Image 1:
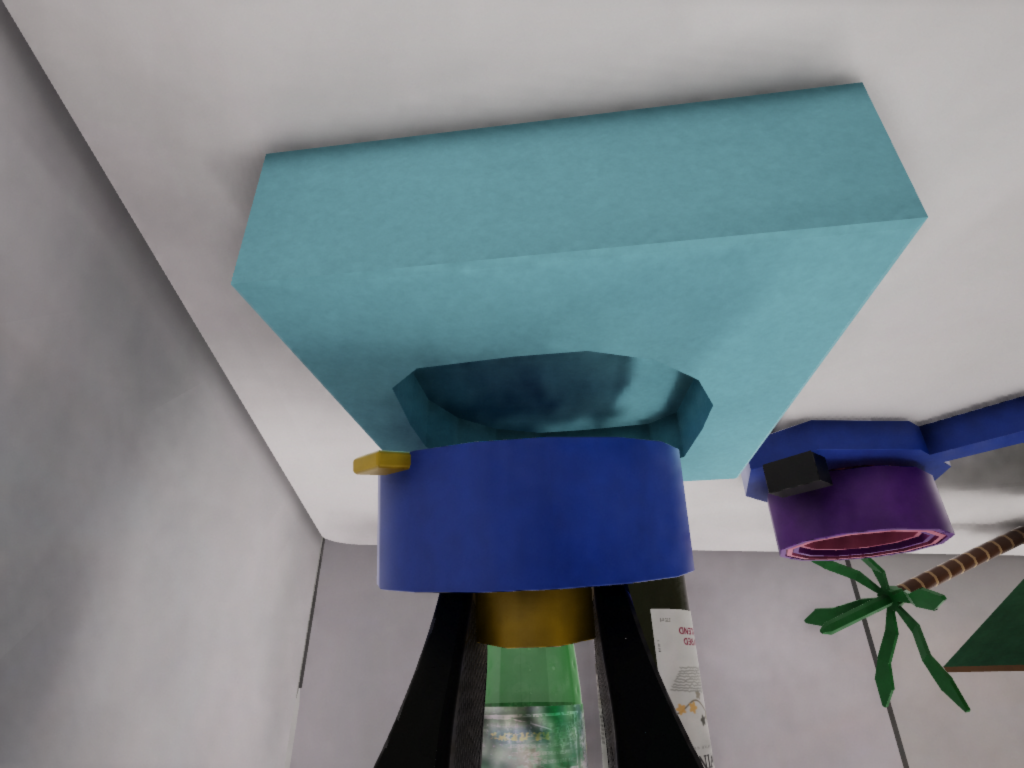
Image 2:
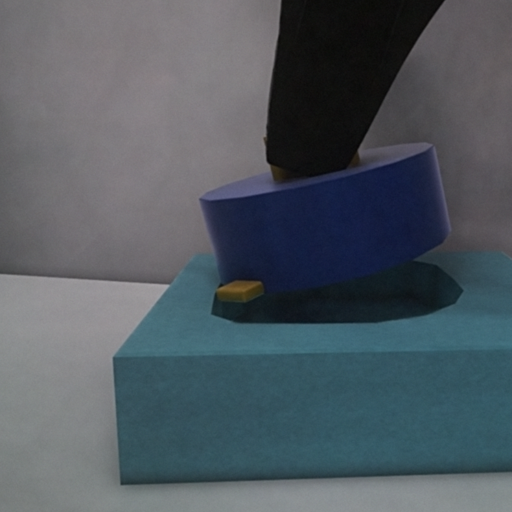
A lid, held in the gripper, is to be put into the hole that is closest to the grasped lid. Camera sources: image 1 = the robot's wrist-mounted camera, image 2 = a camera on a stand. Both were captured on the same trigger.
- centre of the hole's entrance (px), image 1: [559, 427]
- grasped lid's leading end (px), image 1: [527, 462]
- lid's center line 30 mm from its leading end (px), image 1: [534, 592]
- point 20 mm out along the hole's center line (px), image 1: [564, 506]
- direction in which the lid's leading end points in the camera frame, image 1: [-0.05, -0.96, 0.26]
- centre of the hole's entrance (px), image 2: [339, 285]
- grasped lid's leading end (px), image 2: [336, 252]
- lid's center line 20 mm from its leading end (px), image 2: [321, 190]
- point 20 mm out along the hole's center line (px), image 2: [339, 219]
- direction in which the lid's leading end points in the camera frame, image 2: [0.22, 0.96, 0.20]
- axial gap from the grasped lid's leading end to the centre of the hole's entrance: 8.4 mm
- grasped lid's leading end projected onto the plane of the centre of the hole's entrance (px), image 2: [336, 279]
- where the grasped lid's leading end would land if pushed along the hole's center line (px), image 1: [526, 430]

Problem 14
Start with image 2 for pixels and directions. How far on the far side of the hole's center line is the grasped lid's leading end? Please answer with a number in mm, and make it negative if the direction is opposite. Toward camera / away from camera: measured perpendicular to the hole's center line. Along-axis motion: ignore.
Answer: 8.3

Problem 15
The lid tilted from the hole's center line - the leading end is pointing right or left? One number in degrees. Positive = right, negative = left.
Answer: 13

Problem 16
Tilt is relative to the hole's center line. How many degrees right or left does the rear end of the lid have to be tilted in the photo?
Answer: 13° right.

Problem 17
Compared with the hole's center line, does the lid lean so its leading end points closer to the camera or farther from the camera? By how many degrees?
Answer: farther, 1°

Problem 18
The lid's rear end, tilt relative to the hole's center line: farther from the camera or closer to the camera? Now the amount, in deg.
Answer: closer, 1°

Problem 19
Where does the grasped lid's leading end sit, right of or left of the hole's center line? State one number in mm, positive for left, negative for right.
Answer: 1.1

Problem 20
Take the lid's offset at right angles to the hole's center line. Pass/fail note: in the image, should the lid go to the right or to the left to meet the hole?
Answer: To the right
